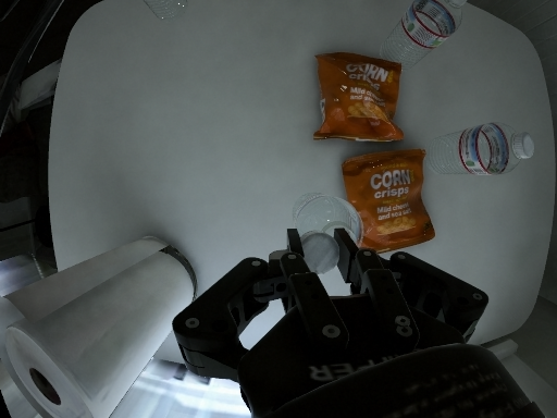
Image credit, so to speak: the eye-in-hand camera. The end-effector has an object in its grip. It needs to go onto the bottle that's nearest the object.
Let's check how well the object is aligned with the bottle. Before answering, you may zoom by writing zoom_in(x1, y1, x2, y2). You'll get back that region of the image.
zoom_in(210, 140, 380, 310)
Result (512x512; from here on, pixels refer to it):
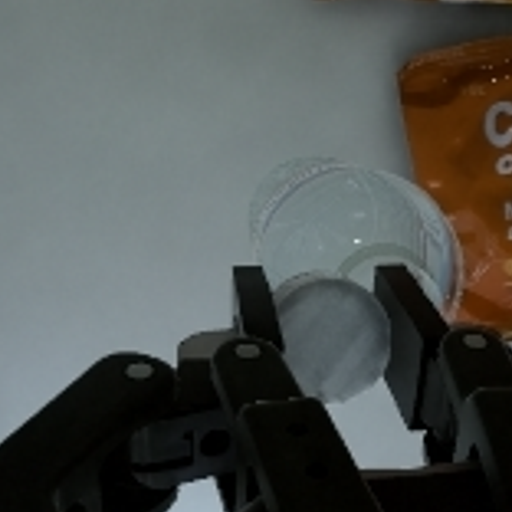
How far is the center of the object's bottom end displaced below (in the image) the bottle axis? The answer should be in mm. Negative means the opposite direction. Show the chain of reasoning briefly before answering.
Leading end at (318, 331), bottle at (384, 299)
Gap along the axis ≈ 25.2 mm
Pushed straight on, it lands at (306, 305)
Its miss has a component of 5.3 px down in the image
Scale that way ≈ 3.72 px/mm
Offset = 5.3 / 3.72 = 1.4 mm
Answer: 1.4
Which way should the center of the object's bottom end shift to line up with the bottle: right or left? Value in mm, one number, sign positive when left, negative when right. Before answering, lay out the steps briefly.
Leading end at (318, 331), bottle at (384, 299)
Gap along the axis ≈ 25.2 mm
Pushed straight on, it lands at (306, 305)
Its miss has a component of 77.4 px left
Scale that way ≈ 3.76 px/mm
Offset = 77.4 / 3.76 = 20.6 mm
Answer: -20.6
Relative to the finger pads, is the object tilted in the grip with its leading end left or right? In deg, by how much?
right, 1°
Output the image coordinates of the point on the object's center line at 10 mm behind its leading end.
(326, 340)
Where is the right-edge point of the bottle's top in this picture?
(438, 298)
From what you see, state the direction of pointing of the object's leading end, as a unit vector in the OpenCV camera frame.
[-0.03, -0.02, 1.00]
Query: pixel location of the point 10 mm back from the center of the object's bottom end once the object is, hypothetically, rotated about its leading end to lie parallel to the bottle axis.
(323, 344)
